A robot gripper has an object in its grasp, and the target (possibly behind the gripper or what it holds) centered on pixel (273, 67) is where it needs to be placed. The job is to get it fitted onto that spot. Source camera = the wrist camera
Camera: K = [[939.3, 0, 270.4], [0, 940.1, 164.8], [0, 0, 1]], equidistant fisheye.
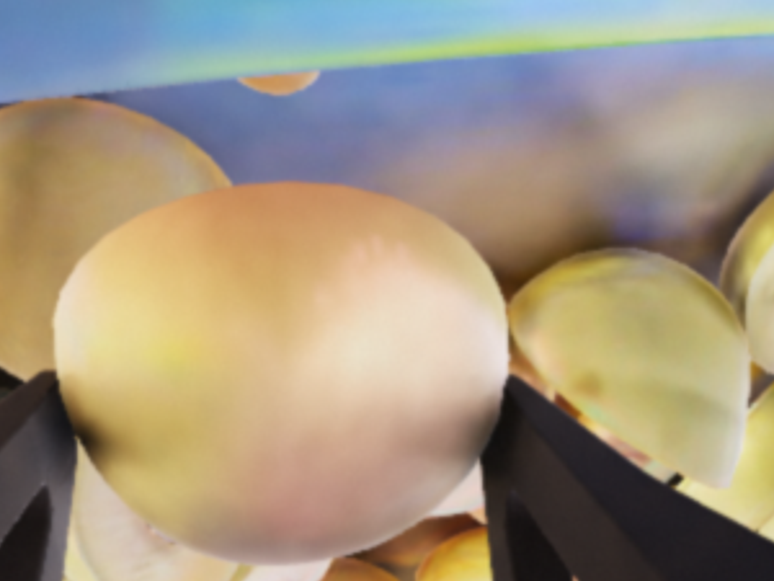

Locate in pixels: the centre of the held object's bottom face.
(283, 351)
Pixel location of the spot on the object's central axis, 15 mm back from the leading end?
(283, 454)
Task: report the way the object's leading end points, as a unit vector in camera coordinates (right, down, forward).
[0.01, -0.64, 0.77]
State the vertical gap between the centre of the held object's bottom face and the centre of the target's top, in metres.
0.053
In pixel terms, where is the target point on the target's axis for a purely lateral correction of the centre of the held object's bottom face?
(326, 347)
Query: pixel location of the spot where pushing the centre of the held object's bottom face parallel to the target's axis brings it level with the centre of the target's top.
(240, 69)
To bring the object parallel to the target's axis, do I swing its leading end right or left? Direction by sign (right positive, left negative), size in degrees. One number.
-6
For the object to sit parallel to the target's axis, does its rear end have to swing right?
Yes
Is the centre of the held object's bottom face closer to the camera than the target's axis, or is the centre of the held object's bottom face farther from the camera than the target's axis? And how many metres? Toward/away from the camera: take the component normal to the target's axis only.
0.001 m closer
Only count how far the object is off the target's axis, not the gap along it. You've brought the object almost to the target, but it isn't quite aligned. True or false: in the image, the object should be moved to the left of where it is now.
False
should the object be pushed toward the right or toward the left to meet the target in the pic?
toward the right
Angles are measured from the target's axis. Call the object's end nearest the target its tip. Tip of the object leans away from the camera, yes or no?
Yes
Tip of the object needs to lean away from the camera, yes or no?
No
